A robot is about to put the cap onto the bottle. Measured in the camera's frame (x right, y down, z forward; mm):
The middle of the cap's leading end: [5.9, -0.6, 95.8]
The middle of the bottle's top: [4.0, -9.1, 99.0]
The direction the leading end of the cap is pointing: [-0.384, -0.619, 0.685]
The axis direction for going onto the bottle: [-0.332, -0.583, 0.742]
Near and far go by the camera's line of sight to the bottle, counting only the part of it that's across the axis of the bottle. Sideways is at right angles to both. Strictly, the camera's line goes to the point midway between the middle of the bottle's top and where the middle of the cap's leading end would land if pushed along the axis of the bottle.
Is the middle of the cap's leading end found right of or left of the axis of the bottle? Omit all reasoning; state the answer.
left

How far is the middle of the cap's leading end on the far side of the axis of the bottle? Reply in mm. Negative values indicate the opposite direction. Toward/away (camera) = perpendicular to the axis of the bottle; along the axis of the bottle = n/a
3.7

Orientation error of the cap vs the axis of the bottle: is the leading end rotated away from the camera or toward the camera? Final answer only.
toward

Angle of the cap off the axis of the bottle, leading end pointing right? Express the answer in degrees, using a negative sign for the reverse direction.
-1.1
